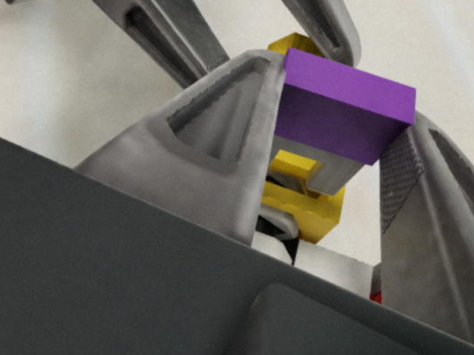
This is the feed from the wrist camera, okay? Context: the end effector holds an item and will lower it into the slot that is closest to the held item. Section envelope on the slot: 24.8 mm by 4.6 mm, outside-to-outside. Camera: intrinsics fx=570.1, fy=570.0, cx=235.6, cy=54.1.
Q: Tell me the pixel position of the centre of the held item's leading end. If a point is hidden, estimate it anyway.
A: (282, 177)
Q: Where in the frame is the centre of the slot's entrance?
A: (282, 173)
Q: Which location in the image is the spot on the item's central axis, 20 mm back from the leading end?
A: (309, 140)
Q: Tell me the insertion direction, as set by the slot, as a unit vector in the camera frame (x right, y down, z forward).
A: [-0.22, 0.57, 0.79]
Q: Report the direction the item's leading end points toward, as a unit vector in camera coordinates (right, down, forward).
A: [-0.21, 0.55, 0.80]
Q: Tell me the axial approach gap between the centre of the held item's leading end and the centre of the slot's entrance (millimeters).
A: 5.0
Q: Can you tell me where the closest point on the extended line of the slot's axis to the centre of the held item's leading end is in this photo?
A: (288, 165)
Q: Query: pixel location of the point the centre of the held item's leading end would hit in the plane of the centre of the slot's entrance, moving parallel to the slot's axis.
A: (276, 186)
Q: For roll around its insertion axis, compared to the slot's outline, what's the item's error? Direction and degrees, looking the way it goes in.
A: Counterclockwise 2°
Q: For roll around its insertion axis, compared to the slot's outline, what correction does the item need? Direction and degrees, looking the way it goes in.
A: Clockwise 2°
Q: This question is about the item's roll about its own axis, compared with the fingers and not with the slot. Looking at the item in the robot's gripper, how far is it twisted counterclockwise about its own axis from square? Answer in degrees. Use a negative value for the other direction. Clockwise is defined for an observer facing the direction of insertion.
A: 7
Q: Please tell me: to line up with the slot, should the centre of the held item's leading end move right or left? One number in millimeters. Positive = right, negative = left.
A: 1.7
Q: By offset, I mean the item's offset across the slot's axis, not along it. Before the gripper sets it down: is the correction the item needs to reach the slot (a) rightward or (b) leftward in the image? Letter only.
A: a
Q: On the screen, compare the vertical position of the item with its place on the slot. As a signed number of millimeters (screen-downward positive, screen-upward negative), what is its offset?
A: +3.3 mm
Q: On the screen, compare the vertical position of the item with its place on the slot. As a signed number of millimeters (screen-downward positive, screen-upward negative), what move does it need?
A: -3.3 mm
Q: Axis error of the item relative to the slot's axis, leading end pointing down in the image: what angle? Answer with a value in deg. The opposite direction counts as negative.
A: -1
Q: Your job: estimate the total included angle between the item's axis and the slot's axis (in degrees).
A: 1
